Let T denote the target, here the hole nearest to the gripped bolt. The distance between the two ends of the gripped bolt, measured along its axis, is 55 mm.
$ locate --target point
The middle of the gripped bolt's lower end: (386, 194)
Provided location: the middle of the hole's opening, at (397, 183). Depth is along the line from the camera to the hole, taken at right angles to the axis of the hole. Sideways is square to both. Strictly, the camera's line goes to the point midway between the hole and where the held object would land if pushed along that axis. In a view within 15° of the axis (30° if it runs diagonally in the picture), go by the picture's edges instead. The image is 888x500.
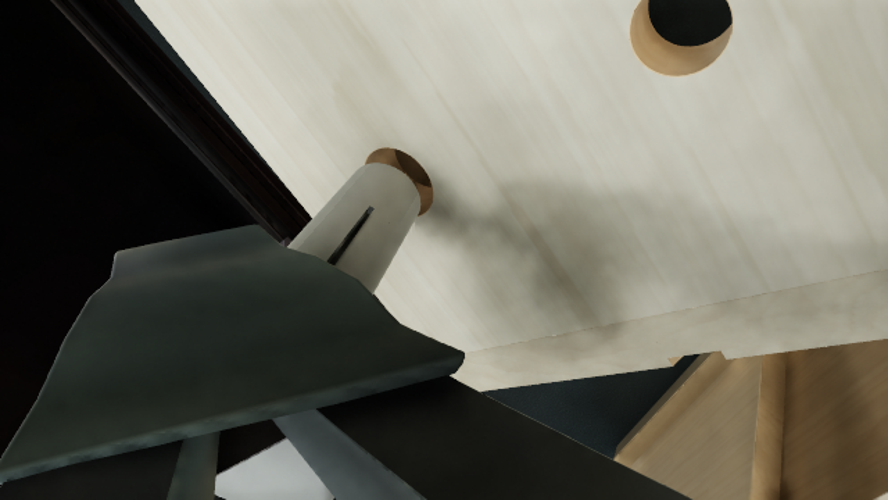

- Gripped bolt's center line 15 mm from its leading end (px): (351, 242)
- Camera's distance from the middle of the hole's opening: 11.5 cm
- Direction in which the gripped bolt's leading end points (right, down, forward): [0.32, -0.61, 0.72]
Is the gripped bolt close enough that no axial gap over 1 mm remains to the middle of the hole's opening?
No
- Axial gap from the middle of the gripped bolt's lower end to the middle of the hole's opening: 6.3 mm
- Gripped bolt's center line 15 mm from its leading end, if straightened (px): (341, 239)
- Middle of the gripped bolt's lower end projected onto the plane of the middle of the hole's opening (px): (402, 178)
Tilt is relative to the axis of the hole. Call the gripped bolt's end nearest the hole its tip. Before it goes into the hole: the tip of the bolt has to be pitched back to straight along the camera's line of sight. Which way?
Toward the lens
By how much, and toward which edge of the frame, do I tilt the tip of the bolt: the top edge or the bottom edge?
6° toward the bottom edge
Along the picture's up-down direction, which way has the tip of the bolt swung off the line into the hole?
Upward
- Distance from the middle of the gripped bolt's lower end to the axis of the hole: 2.0 mm
